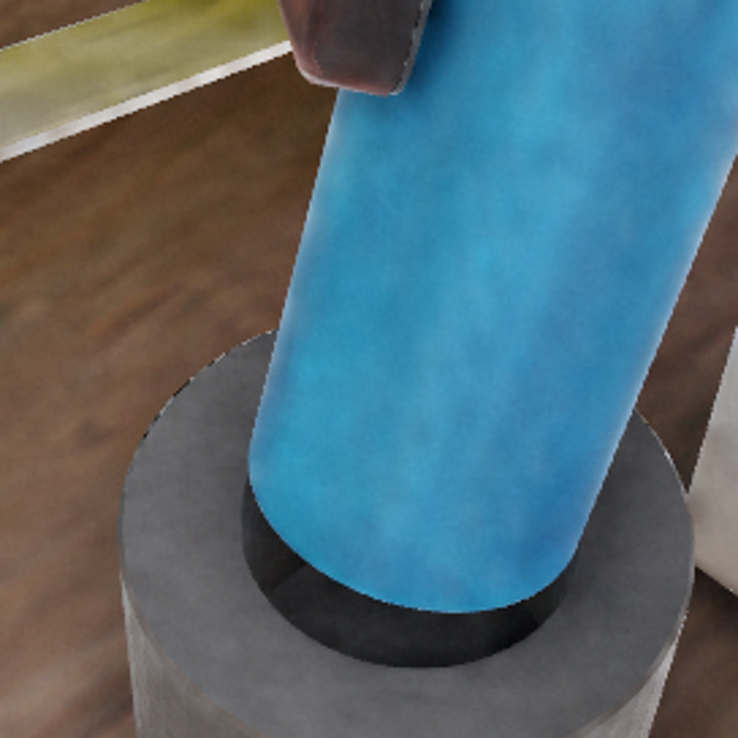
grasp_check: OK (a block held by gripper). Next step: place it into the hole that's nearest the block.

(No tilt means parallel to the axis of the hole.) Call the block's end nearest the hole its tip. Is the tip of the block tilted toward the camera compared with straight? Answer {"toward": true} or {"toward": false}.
{"toward": true}
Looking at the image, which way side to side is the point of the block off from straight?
Left
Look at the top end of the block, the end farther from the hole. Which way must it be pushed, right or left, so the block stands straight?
Left
